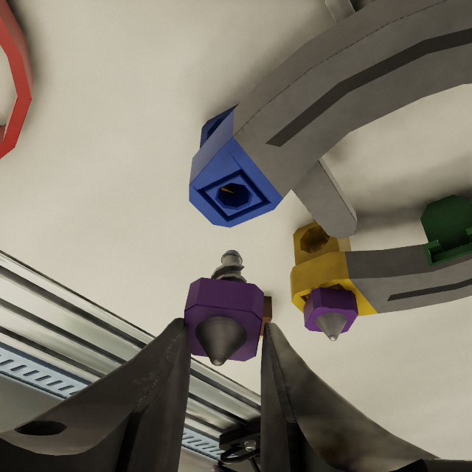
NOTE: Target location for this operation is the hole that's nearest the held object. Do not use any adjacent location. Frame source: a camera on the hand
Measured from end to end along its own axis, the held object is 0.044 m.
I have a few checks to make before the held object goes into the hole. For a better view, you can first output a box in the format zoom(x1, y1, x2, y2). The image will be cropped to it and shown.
zoom(100, 110, 380, 390)
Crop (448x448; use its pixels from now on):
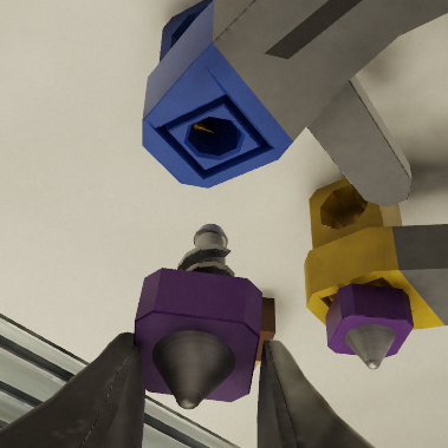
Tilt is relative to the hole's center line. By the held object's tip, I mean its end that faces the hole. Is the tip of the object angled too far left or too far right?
Too far right
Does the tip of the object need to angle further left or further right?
Further left
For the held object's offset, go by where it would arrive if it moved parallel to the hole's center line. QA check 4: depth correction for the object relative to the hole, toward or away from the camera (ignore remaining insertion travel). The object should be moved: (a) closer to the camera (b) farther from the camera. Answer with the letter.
b
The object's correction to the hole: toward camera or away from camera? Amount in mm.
Away from camera, 3.1 mm.
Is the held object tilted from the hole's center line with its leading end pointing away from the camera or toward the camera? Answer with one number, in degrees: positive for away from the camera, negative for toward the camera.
+11
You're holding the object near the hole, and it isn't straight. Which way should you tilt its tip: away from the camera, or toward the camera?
toward
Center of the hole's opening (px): x=214, y=138
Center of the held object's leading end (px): x=211, y=232
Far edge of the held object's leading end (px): x=211, y=244
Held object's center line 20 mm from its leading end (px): x=202, y=301
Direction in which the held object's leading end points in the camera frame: [0.08, -0.61, 0.79]
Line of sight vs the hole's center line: 44°
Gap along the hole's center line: 30.8 mm
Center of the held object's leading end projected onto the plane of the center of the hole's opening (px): x=215, y=129
